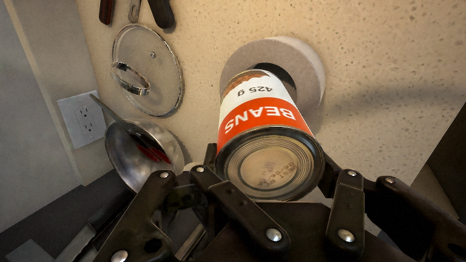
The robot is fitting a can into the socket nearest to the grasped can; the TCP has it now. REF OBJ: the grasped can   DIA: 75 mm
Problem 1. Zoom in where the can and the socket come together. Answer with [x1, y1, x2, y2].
[50, 0, 310, 260]
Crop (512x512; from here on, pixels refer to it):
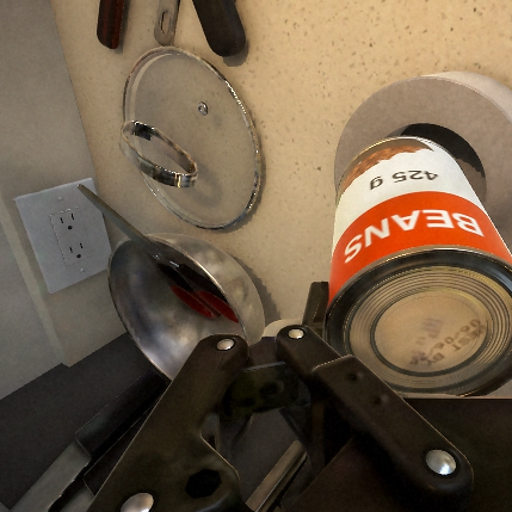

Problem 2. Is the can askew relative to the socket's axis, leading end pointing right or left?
Left
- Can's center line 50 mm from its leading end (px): (411, 246)
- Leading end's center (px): (401, 200)
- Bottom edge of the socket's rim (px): (418, 244)
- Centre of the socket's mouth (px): (422, 188)

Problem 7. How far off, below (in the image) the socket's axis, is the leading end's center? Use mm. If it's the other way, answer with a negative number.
2.1

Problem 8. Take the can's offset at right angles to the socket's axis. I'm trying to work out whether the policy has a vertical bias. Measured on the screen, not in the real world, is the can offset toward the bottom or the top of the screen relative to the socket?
Bottom
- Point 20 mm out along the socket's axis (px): (411, 197)
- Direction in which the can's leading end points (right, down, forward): [-0.01, -0.55, 0.84]
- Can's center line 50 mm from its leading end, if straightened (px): (363, 232)
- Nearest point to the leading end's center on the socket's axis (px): (410, 198)

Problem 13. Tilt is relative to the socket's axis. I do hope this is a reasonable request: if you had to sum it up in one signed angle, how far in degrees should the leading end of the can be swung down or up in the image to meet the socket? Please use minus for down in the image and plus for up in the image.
-6°

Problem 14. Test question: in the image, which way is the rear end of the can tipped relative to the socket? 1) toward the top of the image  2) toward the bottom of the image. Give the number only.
2
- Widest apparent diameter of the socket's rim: 125 px
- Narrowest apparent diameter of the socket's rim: 117 px

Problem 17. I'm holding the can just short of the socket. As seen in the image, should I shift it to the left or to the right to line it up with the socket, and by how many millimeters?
To the right, 5.4 mm

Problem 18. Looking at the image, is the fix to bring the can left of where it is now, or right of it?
The fix is to bring it right.
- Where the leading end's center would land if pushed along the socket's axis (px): (413, 190)
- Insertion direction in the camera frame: [0.44, -0.41, 0.80]
